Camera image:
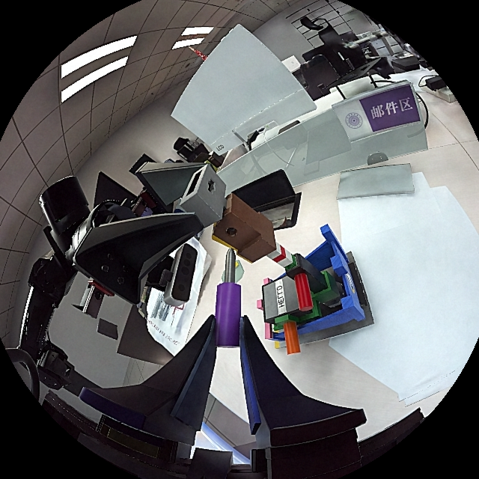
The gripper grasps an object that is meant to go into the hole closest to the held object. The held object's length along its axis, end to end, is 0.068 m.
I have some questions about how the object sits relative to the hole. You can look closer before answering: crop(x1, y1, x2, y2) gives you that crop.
crop(190, 210, 290, 310)
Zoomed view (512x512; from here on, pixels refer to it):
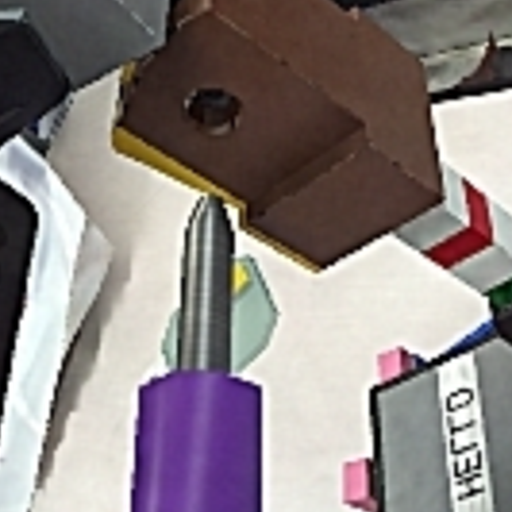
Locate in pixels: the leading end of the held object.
[211, 199]
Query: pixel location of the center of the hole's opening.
[212, 111]
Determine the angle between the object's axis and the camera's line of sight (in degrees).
54.3
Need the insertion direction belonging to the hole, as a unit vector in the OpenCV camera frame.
[0.01, -0.74, 0.67]
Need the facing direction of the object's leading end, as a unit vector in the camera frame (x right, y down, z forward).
[0.01, -0.78, 0.63]
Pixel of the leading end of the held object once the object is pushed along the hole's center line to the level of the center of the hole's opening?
[214, 142]
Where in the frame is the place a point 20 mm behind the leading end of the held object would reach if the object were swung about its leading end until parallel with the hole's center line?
[205, 320]
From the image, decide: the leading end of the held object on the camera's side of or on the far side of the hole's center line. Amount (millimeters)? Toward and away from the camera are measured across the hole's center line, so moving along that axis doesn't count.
7 mm to the far side
